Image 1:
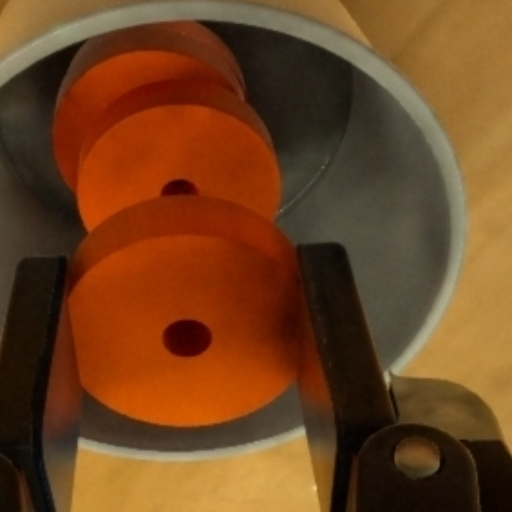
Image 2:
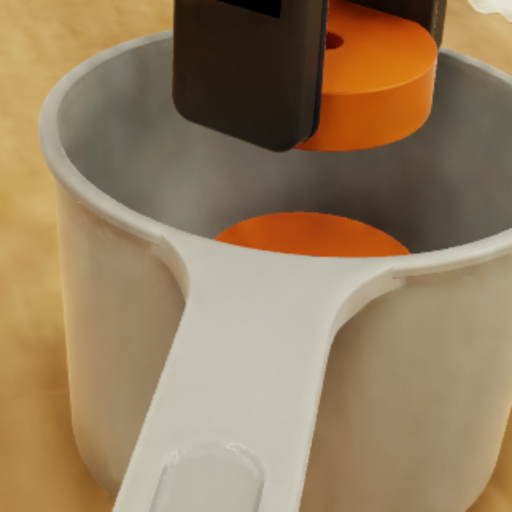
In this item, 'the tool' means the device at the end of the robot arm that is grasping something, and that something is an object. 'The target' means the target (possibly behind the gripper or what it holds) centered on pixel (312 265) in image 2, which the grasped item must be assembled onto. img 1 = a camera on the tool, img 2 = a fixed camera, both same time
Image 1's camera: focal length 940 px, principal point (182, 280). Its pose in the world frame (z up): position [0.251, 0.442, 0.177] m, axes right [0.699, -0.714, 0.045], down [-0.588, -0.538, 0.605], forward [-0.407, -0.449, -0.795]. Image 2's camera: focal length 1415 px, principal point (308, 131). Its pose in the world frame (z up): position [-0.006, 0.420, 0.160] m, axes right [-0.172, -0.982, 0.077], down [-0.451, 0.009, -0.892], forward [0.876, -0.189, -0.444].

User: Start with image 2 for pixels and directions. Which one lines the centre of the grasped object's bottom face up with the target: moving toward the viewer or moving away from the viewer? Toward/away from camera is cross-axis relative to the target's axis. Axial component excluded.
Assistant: toward
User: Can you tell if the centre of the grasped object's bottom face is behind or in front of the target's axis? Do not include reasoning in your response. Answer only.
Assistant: behind
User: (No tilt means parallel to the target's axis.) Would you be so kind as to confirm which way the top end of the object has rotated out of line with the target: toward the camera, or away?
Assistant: Toward
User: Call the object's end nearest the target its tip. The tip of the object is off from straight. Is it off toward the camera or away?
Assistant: away
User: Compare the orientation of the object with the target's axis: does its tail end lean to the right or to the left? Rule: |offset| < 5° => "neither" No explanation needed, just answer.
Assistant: neither
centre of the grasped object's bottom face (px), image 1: (185, 295)
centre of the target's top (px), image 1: (179, 197)
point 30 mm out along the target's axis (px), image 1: (187, 301)
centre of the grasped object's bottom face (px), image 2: (316, 97)
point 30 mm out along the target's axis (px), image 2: (327, 104)
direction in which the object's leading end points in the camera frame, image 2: [-0.07, 0.88, 0.47]
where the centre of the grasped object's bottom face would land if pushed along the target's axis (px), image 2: (301, 261)
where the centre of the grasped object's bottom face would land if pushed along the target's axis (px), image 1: (177, 187)
